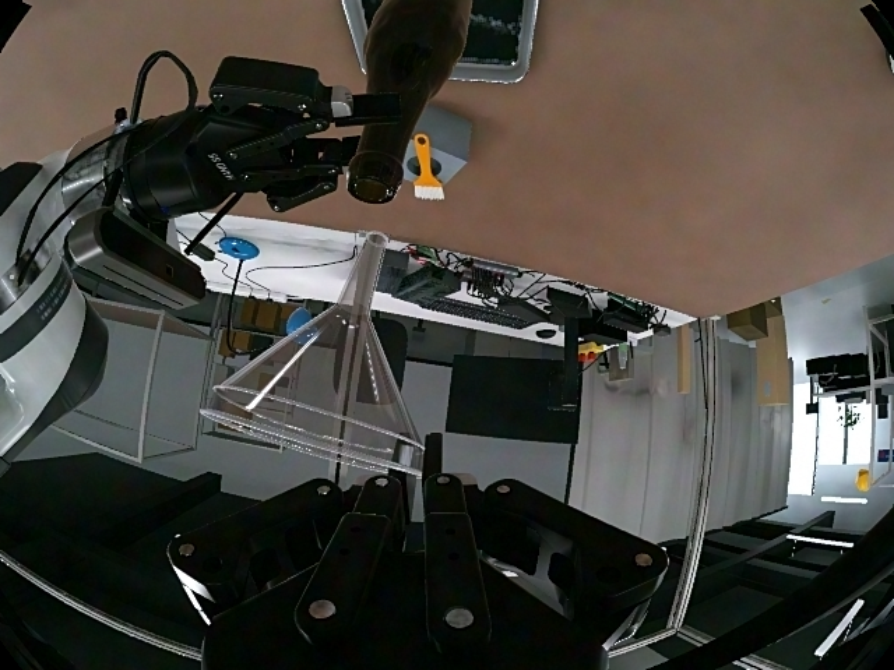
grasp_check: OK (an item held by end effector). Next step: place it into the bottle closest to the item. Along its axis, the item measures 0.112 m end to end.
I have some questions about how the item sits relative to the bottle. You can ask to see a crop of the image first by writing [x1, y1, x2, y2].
[290, 130, 480, 320]
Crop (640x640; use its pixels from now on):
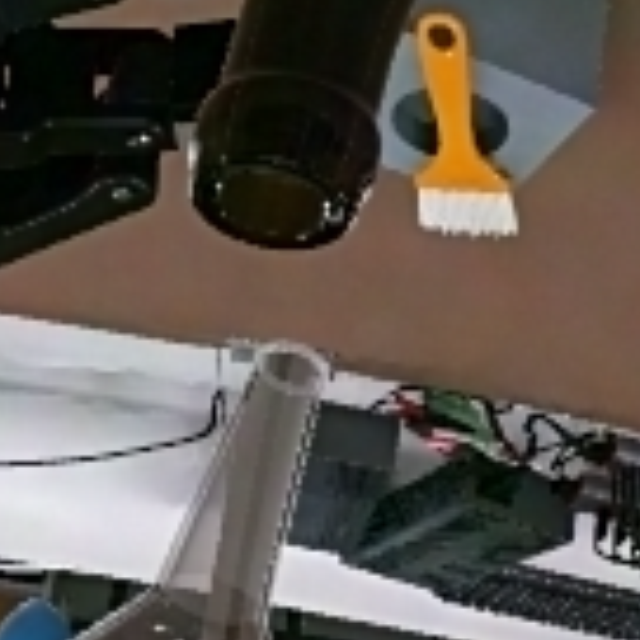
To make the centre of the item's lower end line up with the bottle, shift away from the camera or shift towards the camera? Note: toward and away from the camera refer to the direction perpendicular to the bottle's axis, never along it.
Away
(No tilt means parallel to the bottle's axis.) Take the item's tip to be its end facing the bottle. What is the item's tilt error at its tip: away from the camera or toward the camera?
The tip is off by 10° away from the camera.
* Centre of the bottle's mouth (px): (270, 207)
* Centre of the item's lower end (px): (293, 364)
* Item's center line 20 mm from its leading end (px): (255, 467)
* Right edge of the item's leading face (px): (330, 376)
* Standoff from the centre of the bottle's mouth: 30.9 mm
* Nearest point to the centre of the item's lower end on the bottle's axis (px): (232, 366)
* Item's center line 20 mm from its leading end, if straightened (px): (269, 481)
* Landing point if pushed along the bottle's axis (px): (328, 203)
